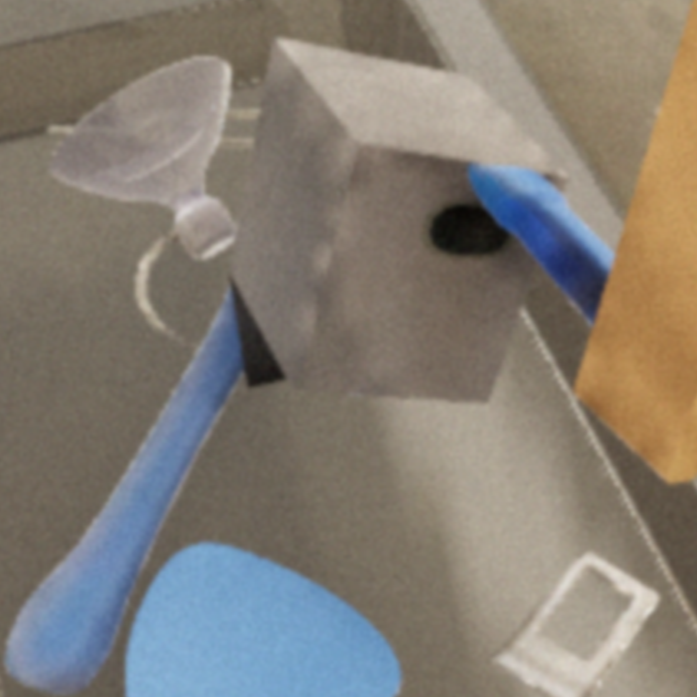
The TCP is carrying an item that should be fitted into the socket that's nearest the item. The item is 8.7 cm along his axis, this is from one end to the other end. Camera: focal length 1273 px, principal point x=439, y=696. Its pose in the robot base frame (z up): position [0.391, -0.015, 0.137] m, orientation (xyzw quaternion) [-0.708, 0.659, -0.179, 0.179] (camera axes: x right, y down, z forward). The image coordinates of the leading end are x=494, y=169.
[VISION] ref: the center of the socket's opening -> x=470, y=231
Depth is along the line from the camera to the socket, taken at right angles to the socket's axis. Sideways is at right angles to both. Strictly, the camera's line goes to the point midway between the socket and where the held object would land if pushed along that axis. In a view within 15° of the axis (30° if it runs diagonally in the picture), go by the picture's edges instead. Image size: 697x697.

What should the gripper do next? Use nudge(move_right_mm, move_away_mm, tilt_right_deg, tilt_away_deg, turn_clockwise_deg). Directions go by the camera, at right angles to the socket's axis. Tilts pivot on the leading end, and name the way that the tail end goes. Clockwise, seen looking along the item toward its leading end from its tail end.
nudge(-5.9, 4.7, -2, -13, 0)
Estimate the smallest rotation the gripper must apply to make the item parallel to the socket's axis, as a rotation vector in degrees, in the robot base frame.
[-6, 8, -9]
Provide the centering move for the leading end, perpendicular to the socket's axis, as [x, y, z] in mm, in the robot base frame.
[-2.4, 1.2, -7.0]
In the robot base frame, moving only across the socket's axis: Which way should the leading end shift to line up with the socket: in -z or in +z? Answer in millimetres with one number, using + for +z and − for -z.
-7.0
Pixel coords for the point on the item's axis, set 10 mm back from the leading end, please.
x=547, y=223
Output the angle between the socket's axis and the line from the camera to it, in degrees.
35
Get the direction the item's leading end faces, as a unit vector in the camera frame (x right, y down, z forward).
[-0.51, -0.73, 0.46]
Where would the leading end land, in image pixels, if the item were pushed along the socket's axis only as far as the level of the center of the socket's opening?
x=486, y=161
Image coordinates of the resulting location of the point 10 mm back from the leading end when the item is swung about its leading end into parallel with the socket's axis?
x=533, y=212
